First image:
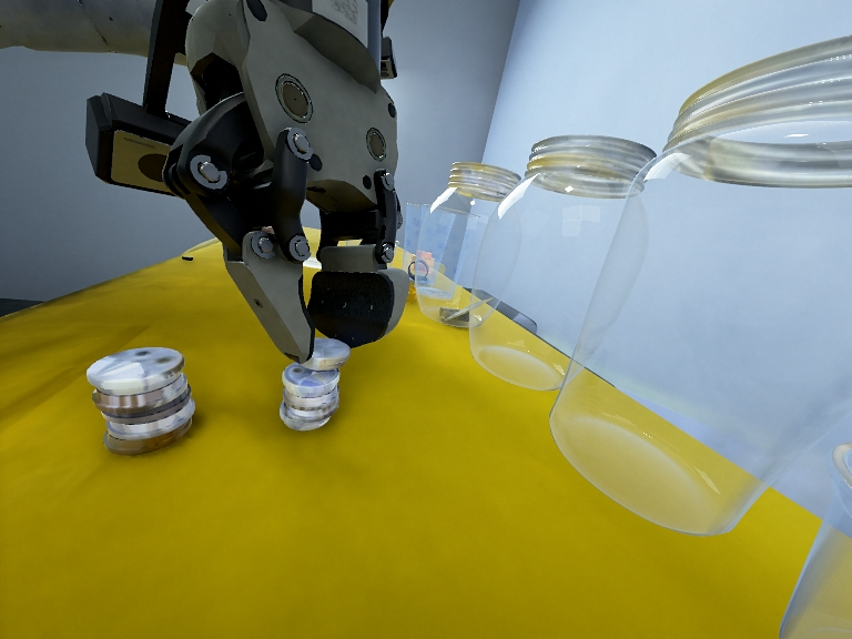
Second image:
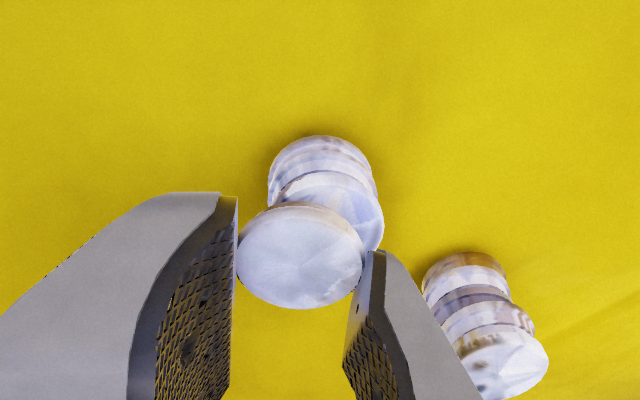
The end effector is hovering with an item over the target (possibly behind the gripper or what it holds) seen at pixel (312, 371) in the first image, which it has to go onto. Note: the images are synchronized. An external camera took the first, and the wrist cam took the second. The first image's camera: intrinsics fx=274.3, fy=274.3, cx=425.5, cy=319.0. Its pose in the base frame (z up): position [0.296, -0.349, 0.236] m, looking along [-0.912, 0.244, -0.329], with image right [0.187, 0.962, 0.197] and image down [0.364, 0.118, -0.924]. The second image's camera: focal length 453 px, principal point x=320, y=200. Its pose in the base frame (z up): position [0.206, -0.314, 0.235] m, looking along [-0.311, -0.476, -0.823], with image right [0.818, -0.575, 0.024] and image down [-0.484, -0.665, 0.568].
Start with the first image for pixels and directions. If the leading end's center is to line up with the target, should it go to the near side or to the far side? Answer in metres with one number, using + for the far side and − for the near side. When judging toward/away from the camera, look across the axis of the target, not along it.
-0.0033
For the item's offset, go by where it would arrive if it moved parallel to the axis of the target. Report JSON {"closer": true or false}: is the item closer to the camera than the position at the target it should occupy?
{"closer": false}
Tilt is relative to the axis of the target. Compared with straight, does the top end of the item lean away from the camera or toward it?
away
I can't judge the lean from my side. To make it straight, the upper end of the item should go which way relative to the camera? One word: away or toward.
toward
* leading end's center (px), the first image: x=322, y=359
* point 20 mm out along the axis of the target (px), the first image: x=315, y=334
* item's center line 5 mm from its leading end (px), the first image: x=323, y=350
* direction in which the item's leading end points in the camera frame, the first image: [-0.18, 0.94, 0.28]
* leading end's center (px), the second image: x=300, y=245
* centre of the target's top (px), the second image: x=325, y=233
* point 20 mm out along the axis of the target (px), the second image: x=328, y=302
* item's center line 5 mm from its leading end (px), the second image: x=298, y=262
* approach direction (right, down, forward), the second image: [-0.02, -0.57, 0.82]
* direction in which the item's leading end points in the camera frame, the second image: [0.02, -0.60, 0.80]
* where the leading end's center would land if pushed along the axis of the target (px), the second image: x=300, y=230
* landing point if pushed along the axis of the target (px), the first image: x=321, y=367
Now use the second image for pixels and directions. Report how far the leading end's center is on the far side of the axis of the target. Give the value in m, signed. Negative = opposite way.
-0.0009
